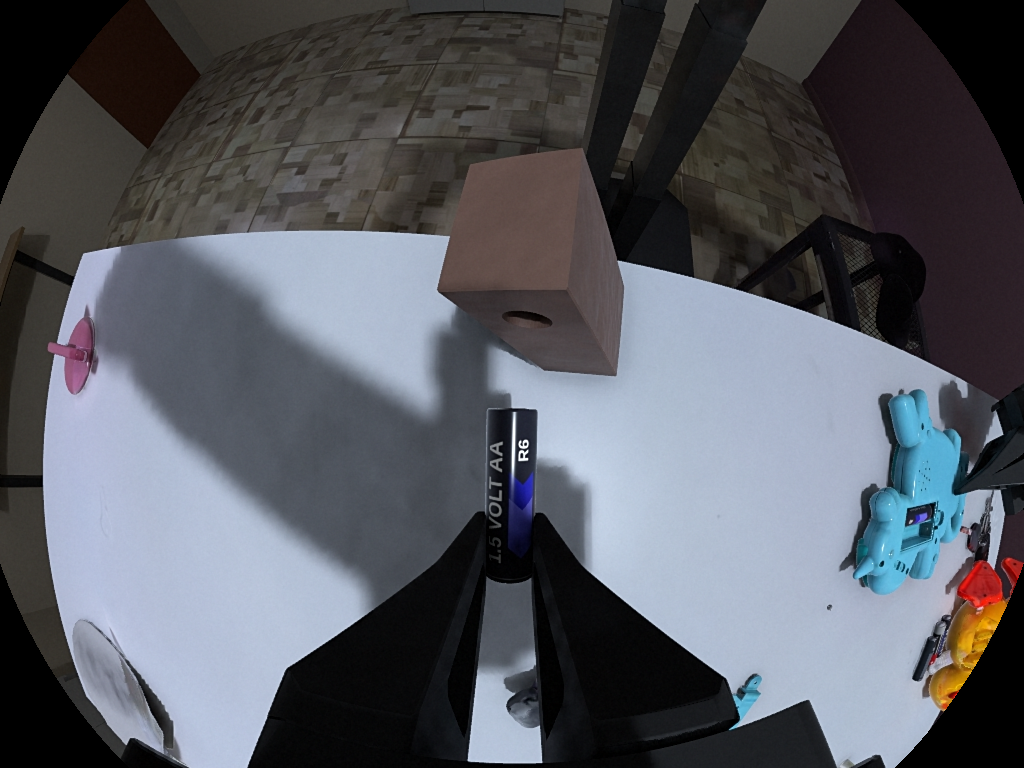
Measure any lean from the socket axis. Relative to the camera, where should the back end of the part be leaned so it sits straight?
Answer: Toward the camera
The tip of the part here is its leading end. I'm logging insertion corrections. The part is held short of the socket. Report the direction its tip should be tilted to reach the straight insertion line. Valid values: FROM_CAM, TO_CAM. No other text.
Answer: FROM_CAM
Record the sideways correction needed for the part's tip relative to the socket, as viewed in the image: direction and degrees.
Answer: Right, 8°
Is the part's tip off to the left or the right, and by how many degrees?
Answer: The left, 8°
